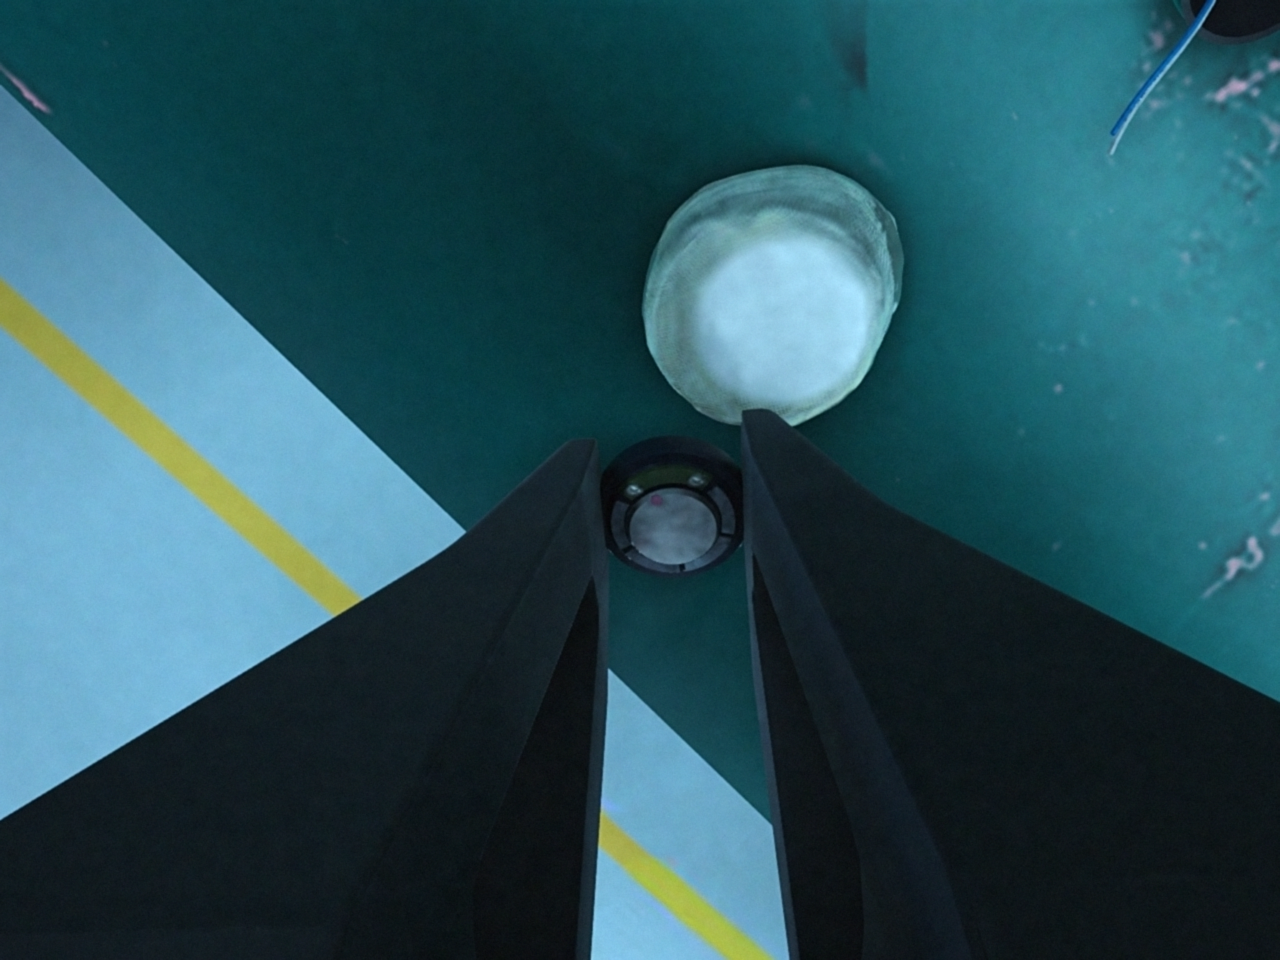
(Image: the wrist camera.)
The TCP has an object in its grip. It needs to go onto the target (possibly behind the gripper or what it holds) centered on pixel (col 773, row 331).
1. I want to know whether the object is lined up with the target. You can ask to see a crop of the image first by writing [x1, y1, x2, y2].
[490, 110, 1280, 900]
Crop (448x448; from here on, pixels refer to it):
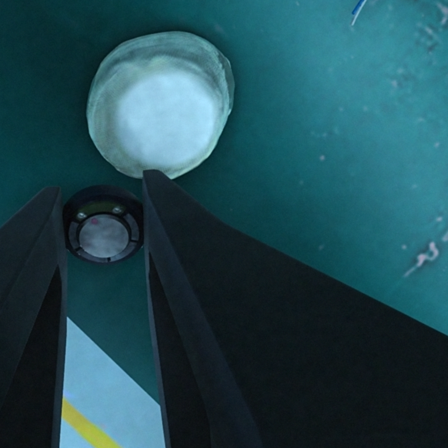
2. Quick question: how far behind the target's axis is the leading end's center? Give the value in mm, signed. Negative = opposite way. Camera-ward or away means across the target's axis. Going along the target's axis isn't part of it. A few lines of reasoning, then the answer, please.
Leading end at (103,221), target at (160,125)
Gap along the axis ≈ 3.2 mm
Pushed straight on, it lands at (103,212)
Its miss has a component of 82.0 px away from the viewer
Scale that way ≈ 5.01 px/mm
Offset = 82.0 / 5.01 = 16.4 mm
Final answer: 16.4
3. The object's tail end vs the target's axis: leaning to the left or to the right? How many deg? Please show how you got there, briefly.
Leading end at (103,221)
10 mm back along its center line: (104,255)
If it were straight, that would be at (103,253)
The difference has a component of 0.2 px to the right
At about 5.96 px/mm, that's 0.2 / 5.96 = 0.0 mm
Its tail end leans asin(0.0 / 10) = 0° that way
Final answer: 0°
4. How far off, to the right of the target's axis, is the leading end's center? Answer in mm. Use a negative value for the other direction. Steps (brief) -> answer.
Leading end at (103,221), target at (160,125)
Gap along the axis ≈ 3.2 mm
Pushed straight on, it lands at (103,212)
Its miss has a component of 63.5 px to the left
Scale that way ≈ 5.63 px/mm
Offset = 63.5 / 5.63 = 11.3 mm
Final answer: -11.3
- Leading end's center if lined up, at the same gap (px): (162,133)
